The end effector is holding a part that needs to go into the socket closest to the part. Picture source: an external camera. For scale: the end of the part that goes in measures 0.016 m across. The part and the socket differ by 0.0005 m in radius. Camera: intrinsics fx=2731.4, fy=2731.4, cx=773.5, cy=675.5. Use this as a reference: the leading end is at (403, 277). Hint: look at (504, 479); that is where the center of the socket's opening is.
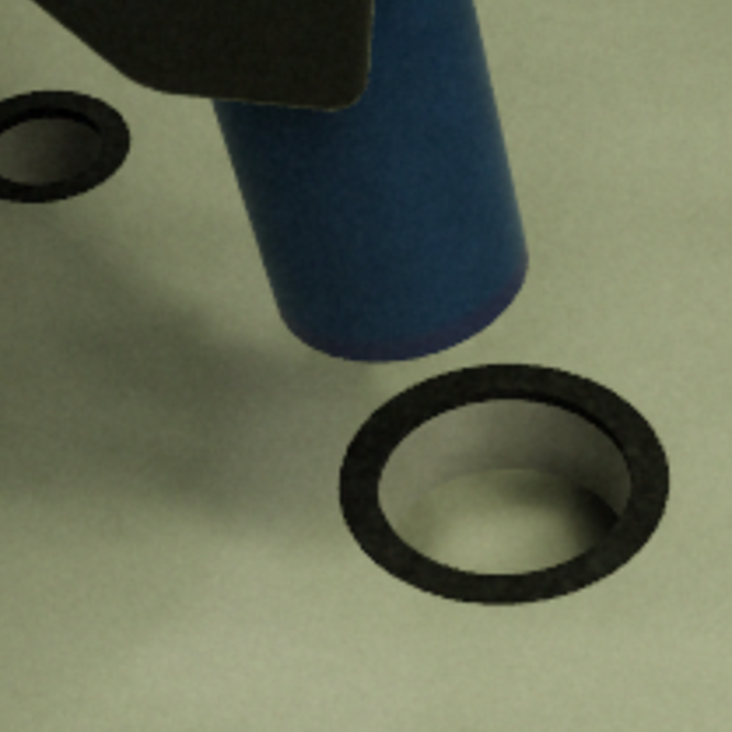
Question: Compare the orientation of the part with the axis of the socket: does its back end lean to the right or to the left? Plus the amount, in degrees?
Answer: left, 8°
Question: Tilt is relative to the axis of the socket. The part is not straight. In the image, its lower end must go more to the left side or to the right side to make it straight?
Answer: left
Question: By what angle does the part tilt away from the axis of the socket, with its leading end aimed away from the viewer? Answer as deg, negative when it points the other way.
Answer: -1
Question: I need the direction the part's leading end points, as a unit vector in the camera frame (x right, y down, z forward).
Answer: [0.10, 0.63, 0.77]
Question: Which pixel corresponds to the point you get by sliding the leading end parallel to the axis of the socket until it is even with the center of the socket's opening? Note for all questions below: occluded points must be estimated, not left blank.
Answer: (422, 483)
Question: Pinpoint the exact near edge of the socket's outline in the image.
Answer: (513, 574)
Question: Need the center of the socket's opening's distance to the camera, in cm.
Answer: 18.6 cm
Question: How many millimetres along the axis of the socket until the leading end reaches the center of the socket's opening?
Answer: 18.7 mm
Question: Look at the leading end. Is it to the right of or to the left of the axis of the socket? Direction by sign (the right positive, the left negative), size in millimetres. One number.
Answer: -5.5
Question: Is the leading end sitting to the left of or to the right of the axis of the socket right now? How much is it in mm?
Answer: left, 5.5 mm
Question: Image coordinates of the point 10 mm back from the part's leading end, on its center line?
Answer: (369, 153)
